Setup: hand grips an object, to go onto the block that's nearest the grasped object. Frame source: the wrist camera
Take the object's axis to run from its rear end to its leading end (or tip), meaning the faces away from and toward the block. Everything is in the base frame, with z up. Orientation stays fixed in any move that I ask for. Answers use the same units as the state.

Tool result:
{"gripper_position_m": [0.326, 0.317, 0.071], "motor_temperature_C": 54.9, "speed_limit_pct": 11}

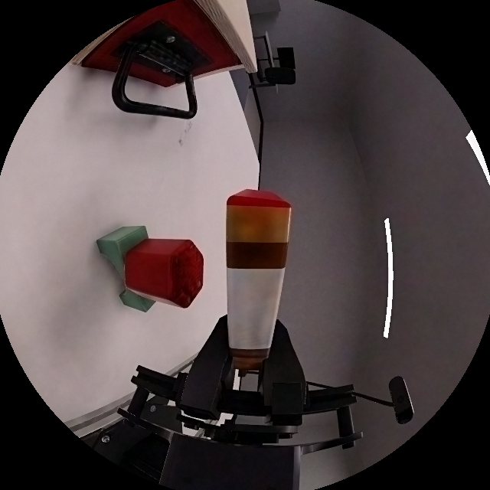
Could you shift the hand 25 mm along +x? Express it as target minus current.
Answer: [0.025, 0.000, 0.000]

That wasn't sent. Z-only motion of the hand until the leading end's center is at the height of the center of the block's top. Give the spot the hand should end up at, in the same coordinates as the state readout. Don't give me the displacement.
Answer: [0.326, 0.317, 0.036]
